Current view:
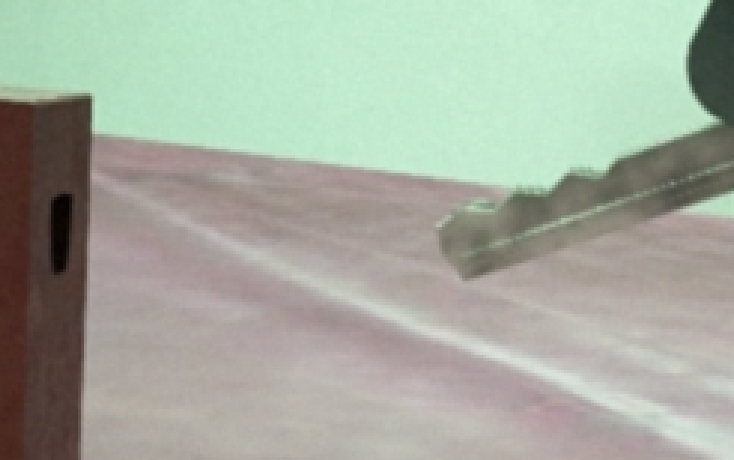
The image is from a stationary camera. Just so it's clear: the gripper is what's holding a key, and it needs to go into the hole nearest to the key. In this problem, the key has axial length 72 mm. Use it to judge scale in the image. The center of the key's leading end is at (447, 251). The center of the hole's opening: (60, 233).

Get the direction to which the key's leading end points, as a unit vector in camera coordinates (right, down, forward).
[-0.92, 0.29, 0.25]
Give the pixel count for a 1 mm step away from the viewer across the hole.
3.5
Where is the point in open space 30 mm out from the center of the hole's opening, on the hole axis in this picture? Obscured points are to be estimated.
(393, 266)
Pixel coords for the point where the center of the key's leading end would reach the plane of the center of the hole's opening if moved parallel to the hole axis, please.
(57, 213)
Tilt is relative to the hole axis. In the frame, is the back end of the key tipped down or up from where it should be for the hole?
up
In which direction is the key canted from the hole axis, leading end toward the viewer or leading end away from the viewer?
away
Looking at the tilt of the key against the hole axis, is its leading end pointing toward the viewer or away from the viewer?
away
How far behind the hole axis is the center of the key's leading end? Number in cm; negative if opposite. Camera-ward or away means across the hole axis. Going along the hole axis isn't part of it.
-0.15
